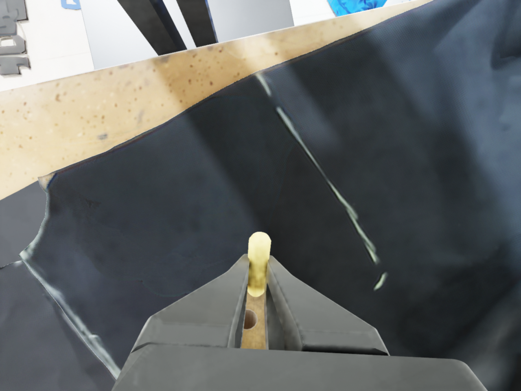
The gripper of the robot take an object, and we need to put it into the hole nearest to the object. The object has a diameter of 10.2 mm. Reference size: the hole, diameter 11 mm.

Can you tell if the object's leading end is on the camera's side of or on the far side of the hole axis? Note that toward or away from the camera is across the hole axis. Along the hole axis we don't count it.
Far side
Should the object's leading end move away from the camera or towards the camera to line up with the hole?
Towards
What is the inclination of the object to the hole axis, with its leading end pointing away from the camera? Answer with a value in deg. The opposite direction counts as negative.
0
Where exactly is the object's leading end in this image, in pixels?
(255, 292)
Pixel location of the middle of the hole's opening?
(246, 319)
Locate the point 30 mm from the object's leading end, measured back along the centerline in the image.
(259, 250)
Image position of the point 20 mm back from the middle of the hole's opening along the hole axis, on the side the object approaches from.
(247, 295)
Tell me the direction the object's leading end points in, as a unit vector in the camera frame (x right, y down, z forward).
[-0.07, 0.85, 0.52]
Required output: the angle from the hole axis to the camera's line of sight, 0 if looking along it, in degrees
32°
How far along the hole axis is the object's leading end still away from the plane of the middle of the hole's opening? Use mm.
15 mm
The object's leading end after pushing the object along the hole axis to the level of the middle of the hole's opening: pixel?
(254, 308)
